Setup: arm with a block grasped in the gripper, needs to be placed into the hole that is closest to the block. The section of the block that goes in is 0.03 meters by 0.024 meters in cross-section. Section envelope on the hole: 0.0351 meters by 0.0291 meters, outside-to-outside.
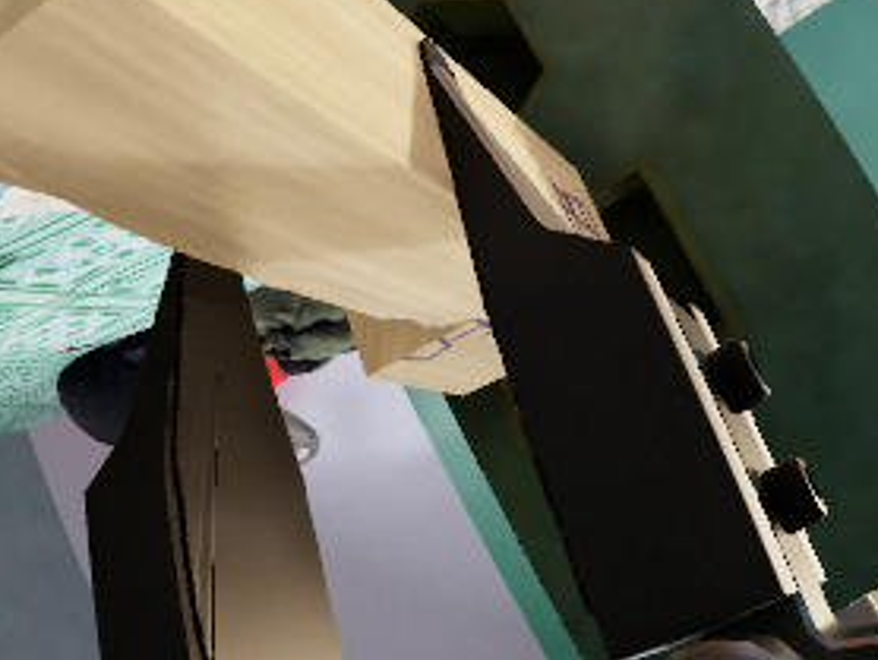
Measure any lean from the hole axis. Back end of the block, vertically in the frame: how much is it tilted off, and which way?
12°, up
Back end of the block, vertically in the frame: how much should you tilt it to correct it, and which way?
12°, down
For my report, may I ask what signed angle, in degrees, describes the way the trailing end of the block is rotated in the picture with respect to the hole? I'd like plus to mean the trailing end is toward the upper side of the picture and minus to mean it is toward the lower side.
+12°
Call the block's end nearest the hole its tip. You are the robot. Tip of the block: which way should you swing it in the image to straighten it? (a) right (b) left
b
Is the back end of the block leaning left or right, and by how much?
Left, 10°
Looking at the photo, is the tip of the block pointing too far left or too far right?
It's pointing too far right.
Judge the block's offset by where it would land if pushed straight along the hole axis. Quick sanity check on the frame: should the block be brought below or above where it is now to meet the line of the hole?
Below
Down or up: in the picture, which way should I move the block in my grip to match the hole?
down
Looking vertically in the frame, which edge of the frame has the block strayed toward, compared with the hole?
The top edge
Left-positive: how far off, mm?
9 mm
